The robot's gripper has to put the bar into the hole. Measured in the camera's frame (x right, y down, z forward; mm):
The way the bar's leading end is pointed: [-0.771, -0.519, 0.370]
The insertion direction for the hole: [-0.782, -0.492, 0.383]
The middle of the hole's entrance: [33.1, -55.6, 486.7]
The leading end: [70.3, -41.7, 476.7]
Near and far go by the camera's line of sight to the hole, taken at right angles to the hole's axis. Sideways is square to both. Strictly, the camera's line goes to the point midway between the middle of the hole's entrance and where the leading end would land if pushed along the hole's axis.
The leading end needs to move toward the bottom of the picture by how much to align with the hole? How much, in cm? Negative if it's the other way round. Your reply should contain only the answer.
0.7
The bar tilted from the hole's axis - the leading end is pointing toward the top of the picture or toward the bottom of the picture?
up
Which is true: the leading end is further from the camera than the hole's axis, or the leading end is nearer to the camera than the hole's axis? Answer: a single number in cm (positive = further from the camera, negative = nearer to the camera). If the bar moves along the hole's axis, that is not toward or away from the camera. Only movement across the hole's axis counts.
0.7
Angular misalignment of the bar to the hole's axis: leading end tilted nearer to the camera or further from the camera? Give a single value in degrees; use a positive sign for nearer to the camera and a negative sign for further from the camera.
0.5
